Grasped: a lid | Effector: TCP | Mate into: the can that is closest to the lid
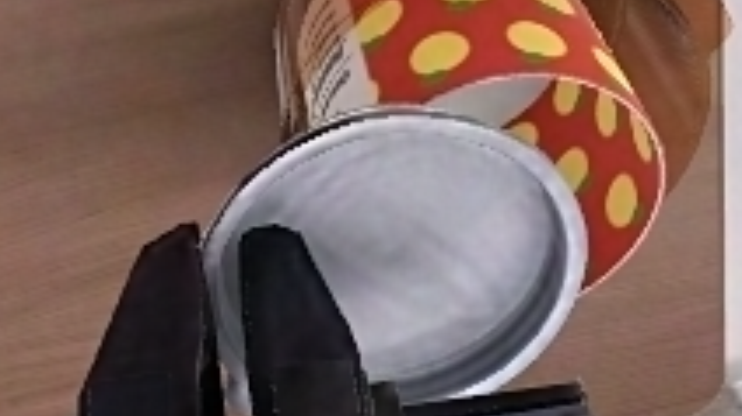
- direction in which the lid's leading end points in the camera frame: [-0.15, -0.46, 0.87]
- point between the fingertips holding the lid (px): (224, 268)
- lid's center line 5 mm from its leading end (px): (391, 264)
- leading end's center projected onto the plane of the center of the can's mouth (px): (381, 223)
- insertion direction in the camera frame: [-0.15, -0.54, 0.83]
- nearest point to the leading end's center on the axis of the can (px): (508, 230)
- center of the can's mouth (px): (500, 210)
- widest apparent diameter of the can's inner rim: 334 px
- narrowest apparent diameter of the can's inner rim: 234 px
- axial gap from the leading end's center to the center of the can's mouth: 5.2 mm
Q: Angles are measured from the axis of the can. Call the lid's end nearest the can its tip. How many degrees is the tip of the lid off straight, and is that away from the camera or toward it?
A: 5°, away from the camera
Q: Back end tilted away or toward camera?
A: toward
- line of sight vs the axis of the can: 46°
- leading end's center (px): (386, 244)
